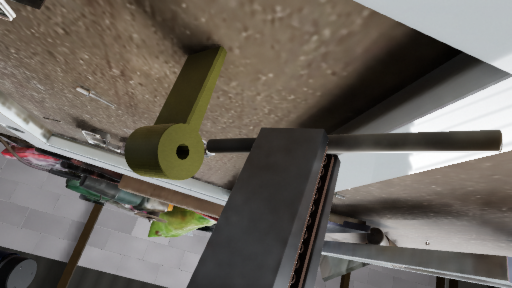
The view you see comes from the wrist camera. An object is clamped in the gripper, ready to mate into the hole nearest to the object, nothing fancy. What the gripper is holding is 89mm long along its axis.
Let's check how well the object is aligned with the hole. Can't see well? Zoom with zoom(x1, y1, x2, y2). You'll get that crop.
zoom(160, 80, 310, 230)
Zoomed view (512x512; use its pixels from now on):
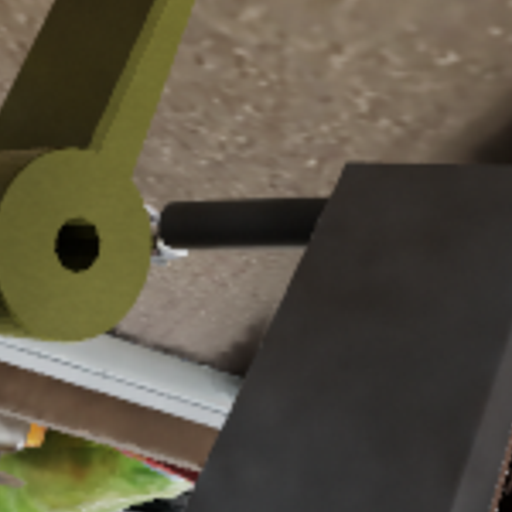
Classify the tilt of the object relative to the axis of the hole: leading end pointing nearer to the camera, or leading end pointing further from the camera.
Nearer
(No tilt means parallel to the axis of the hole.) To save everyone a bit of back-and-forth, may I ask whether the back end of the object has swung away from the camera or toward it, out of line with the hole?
Away
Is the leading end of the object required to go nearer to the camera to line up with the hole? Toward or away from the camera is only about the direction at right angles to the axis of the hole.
No
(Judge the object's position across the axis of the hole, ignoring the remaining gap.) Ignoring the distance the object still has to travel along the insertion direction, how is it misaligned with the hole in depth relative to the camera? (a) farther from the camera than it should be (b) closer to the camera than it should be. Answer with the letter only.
b
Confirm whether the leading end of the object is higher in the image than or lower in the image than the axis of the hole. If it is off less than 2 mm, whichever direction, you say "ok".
Higher
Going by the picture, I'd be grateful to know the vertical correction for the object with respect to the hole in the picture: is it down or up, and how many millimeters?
Down, 2 mm
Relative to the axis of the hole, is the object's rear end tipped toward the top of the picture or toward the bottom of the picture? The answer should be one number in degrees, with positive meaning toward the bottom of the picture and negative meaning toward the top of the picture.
-1
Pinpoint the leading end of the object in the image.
[172, 225]
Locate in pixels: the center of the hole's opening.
[78, 244]
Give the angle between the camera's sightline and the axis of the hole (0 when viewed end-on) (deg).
37
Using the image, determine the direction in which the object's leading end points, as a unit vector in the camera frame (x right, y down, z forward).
[-0.85, 0.02, 0.52]
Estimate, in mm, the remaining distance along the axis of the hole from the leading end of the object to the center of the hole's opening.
21 mm
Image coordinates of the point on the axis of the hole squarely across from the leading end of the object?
[188, 246]
